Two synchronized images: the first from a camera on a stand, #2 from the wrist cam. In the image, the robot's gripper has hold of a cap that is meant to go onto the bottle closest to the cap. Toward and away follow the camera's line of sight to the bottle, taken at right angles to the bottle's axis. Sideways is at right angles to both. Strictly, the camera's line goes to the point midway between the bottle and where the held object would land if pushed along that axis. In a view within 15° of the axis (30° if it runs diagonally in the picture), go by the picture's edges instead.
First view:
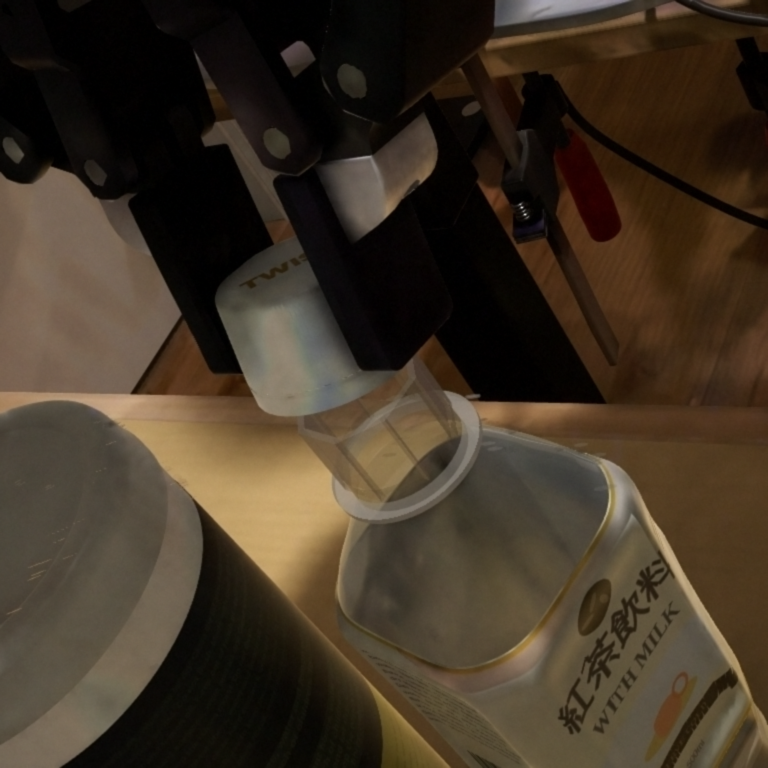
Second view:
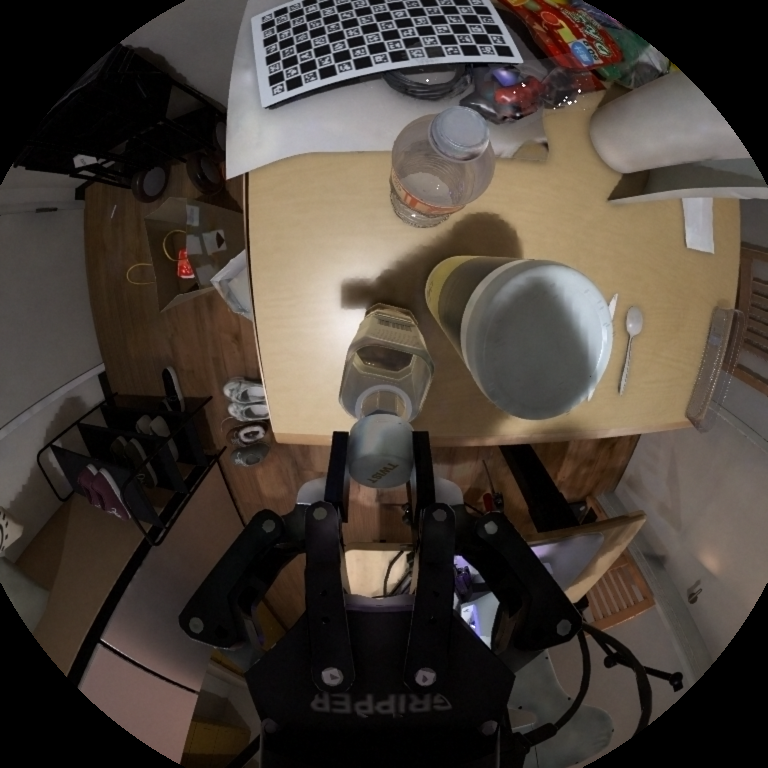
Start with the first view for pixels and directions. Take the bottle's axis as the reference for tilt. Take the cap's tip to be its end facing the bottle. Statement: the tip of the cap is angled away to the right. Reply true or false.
false
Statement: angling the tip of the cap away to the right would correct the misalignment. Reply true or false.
true
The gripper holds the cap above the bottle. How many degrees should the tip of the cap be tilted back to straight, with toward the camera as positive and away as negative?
-10°
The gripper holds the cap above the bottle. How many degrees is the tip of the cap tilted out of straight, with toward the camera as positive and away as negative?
+10°
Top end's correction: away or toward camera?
toward
